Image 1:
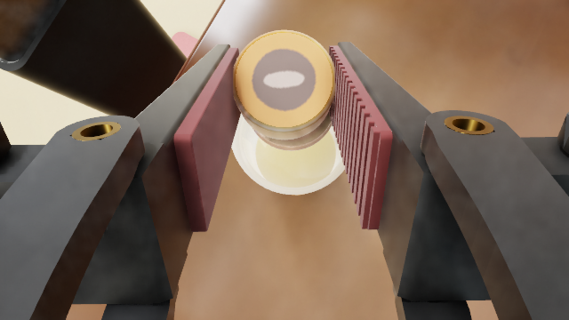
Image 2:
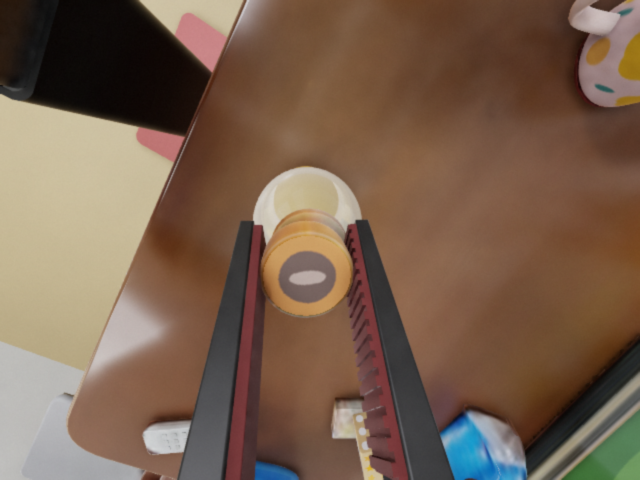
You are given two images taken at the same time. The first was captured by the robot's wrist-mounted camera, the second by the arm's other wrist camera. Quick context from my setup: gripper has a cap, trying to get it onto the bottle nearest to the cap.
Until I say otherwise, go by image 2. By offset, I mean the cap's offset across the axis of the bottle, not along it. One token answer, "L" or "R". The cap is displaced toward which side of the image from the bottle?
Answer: L

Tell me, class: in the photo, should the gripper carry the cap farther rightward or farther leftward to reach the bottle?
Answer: It should carry it farther rightward.
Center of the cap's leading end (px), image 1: (284, 92)
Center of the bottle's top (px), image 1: (290, 102)
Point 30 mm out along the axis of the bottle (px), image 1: (288, 74)
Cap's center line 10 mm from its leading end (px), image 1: (284, 83)
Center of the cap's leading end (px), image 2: (305, 262)
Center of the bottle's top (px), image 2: (309, 250)
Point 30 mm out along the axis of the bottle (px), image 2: (312, 281)
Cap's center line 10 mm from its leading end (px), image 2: (307, 273)
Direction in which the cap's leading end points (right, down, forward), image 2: [-0.09, -0.30, 0.95]
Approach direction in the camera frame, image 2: [-0.06, -0.29, 0.96]
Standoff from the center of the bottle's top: 12.9 mm
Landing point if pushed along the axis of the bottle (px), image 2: (305, 250)
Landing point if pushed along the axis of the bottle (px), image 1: (286, 102)
